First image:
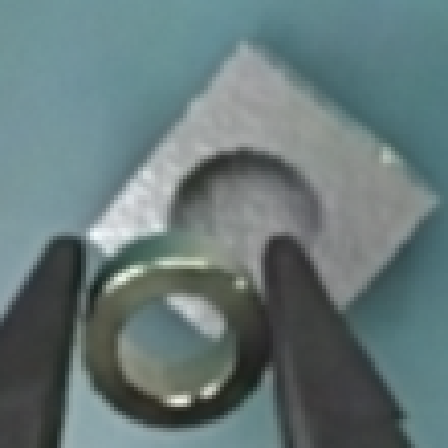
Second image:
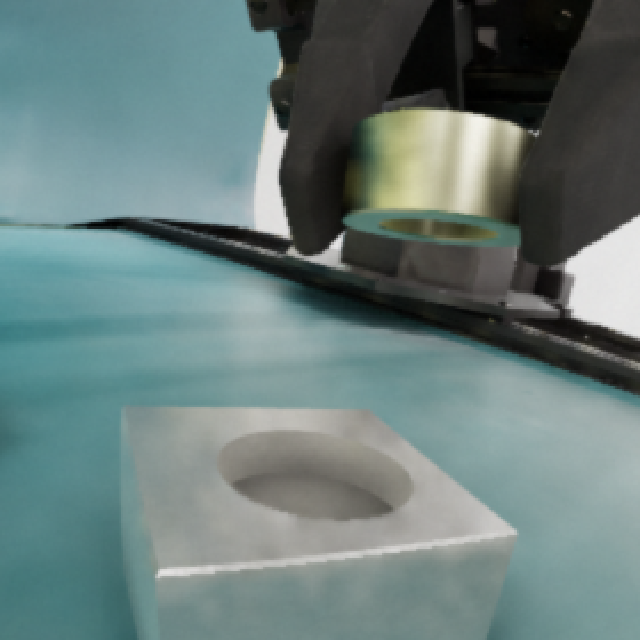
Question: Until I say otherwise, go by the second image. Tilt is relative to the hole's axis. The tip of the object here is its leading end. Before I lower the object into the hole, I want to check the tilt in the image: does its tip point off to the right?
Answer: Yes
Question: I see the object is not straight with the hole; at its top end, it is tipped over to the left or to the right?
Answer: It is tipped to the left.
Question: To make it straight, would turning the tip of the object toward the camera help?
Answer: No
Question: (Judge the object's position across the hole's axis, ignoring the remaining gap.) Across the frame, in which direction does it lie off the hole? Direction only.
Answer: right
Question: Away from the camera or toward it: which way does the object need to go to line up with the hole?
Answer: toward
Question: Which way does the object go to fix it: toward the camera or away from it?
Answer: Toward the camera, 2 mm.
